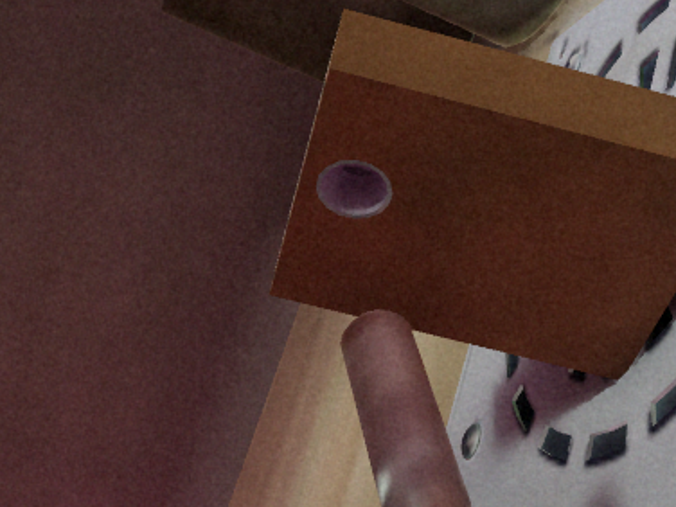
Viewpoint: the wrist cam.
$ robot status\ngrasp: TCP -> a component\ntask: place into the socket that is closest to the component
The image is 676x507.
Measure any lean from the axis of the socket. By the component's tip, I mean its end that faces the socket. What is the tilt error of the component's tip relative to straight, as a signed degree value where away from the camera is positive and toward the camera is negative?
+7°
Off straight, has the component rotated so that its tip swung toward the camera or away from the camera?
Away from the camera
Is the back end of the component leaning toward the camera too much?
Yes
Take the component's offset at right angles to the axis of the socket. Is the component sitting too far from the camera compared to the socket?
Yes
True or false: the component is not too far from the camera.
False
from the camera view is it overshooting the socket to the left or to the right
to the right
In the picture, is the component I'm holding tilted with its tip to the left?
Yes
